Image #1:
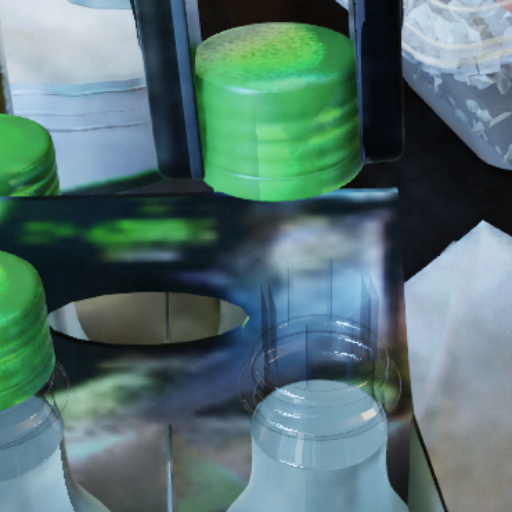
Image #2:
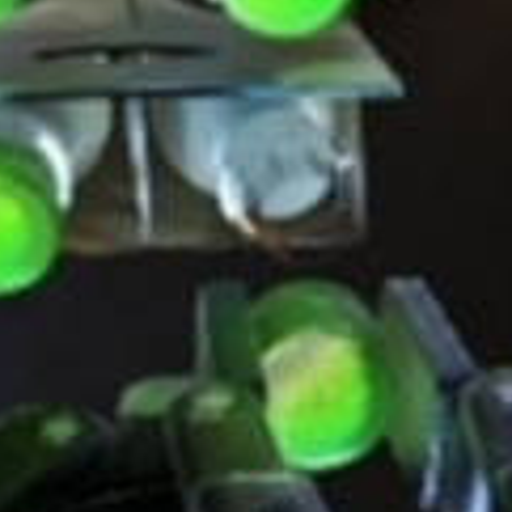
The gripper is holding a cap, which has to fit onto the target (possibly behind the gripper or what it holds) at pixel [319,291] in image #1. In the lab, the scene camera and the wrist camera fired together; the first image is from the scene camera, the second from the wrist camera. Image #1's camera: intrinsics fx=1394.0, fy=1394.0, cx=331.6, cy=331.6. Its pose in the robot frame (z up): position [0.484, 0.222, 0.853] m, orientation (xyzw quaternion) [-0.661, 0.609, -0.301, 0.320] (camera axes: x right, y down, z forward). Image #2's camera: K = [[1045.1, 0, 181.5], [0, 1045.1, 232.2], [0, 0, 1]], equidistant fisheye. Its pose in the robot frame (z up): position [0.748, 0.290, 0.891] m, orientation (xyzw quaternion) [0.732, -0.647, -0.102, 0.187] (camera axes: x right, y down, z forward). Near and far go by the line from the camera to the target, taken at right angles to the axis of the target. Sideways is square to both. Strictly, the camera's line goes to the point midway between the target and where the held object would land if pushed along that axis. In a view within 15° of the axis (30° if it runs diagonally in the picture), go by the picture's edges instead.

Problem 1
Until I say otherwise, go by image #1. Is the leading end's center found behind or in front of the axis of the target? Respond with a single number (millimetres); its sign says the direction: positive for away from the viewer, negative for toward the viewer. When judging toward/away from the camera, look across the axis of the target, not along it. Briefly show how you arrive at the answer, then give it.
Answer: Image #1: leading end at (280, 161), target at (319, 291)
Image #2: leading end at (303, 351), target at (307, 220)
Let g be the gap along the axis, d the offset away from image #1's camera, and s the offset to the right in image #1
s ≈ -6.2 mm
In image #1 it looks 19.6 mm out along the axis: 0.81 g + 0.59 d + 0.01 s = 19.6
In image #2 it looks 19.2 mm out along the axis: 0.44 g - 0.78 d + 0.45 s = 19.2
Solving: g = 31.8 mm, d = -10.3 mm
=> -10.3

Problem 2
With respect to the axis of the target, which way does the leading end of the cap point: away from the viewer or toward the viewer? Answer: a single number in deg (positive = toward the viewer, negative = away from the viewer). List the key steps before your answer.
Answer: Leading end at (280, 161)
10 mm back along its center line: (277, 100)
If it were straight, that would be at (278, 102)
The difference has a component of 2.3 px away from the viewer
At about 3.28 px/mm, that's 2.3 / 3.28 = 0.7 mm
Its tail end leans asin(0.7 / 10) = 4° that way, so its leading end points toward the viewer
=> +4

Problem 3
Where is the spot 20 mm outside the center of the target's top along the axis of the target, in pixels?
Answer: (319, 191)

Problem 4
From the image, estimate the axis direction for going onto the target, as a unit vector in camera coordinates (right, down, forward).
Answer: [-0.01, 0.79, 0.61]

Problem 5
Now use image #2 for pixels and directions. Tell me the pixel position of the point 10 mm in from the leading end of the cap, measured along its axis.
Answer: (314, 379)

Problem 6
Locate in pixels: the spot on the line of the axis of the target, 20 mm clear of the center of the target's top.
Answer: (330, 266)

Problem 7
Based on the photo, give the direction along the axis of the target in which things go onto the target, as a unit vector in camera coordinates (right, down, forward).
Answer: [-0.09, -0.41, 0.91]

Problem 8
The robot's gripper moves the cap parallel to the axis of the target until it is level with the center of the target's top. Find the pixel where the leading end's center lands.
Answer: (271, 268)

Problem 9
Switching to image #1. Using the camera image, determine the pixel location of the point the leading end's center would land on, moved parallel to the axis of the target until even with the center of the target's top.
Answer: (283, 327)
